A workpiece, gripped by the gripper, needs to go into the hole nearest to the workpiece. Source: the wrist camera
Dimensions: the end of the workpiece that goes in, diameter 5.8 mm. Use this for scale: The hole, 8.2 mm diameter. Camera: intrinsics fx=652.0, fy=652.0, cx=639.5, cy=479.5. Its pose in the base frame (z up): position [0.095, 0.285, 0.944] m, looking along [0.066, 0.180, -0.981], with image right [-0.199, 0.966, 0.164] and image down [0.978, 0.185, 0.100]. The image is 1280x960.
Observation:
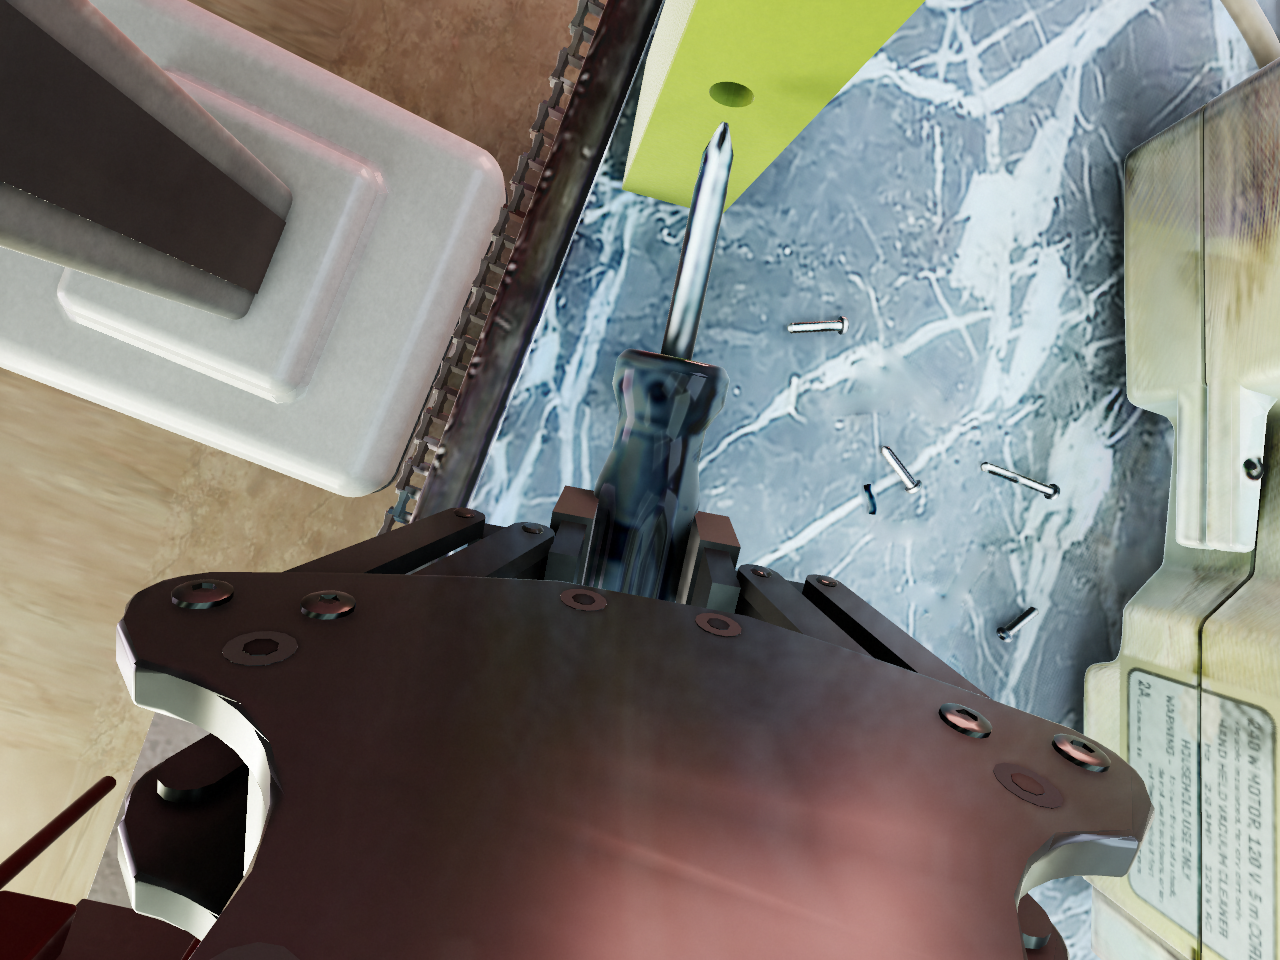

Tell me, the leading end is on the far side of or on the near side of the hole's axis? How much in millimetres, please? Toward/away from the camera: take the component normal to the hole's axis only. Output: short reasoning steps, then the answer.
Leading end at (724,123), hole at (731,94)
Gap along the axis ≈ 7.0 mm
Pushed straight in, it lands at (733,81)
Its miss has a component of 13.4 px to the near side
Scale that way ≈ 3.17 px/mm
Offset = 13.4 / 3.17 = 4.2 mm
So: near side, 4.2 mm
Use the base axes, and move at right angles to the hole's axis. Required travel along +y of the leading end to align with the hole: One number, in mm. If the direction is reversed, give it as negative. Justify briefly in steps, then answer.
Move right ≈ 0.2 mm, along [0.00, 0.98, 0.20]
Move to the far side ≈ 4.2 mm, along [0.00, 0.20, -0.98]
y: 0.2 × 0.98 + 4.2 × 0.2 = 1.0 mm
So: +1.0
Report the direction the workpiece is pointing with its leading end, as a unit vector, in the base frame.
[-0.99, -0.02, 0.12]
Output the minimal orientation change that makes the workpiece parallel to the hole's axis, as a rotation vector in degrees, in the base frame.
[0, -7, -1]
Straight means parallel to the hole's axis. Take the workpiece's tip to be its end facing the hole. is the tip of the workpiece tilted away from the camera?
no
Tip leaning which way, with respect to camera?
Toward the camera.
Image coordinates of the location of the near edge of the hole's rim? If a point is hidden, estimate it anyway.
(734,82)
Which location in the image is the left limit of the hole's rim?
(708,90)
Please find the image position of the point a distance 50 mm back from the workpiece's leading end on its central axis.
(664,410)
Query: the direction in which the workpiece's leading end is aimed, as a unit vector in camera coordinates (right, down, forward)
[0.20, -0.96, -0.18]
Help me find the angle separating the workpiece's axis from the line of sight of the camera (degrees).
71°
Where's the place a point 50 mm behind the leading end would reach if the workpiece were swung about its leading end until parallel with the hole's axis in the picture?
(665,411)
